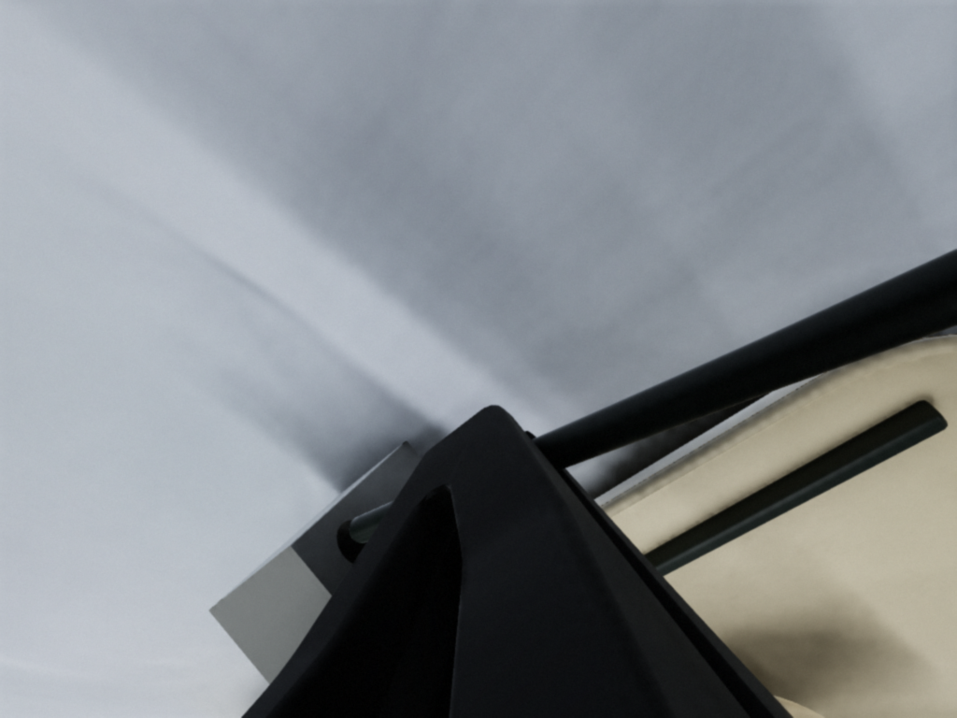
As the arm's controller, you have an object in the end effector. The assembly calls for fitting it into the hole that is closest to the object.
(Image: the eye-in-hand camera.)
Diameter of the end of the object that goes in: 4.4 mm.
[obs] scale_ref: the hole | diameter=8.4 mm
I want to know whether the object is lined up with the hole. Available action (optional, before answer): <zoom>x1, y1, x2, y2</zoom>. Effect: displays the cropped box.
<zoom>270, 480, 390, 600</zoom>
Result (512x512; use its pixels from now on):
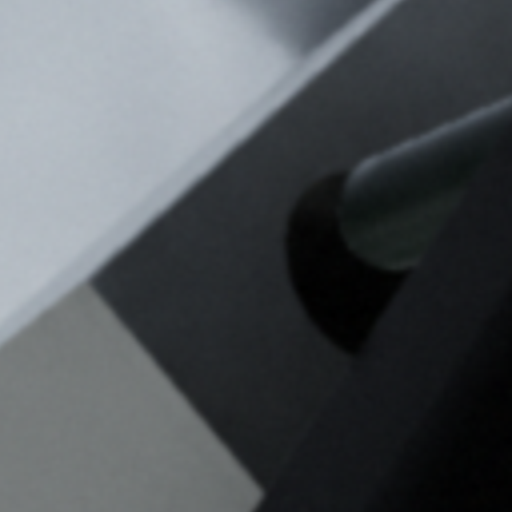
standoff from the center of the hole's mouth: 4.9 mm
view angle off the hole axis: 45 degrees
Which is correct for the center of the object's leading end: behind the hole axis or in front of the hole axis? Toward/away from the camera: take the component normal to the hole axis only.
in front
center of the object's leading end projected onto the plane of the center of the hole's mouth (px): [301, 273]
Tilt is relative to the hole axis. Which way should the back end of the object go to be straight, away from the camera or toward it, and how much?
Away from the camera, 12 degrees.
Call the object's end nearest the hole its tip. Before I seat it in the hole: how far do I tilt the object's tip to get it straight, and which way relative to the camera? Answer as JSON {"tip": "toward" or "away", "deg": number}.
{"tip": "toward", "deg": 12}
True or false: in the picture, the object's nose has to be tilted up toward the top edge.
False
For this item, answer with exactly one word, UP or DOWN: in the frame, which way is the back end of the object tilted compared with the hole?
DOWN
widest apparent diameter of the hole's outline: 206 px
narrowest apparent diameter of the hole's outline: 154 px
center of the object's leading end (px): [375, 217]
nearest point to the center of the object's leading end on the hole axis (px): [446, 212]
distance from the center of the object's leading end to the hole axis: 3.6 mm
